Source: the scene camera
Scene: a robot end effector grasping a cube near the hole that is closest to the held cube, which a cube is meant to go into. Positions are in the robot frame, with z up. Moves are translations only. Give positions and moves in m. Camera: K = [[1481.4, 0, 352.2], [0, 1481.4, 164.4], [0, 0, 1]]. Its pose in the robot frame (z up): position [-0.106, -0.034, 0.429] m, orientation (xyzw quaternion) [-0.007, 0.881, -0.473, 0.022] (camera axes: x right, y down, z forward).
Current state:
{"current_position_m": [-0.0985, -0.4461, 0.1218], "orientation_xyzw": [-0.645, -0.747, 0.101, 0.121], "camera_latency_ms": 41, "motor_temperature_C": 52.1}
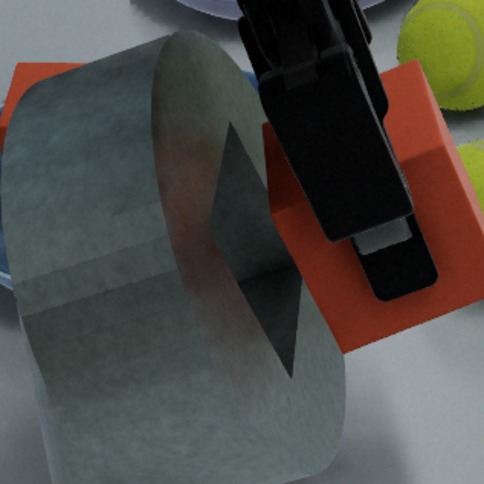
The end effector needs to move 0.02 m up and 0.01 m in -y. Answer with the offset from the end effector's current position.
[0.0000, -0.0100, 0.0200]
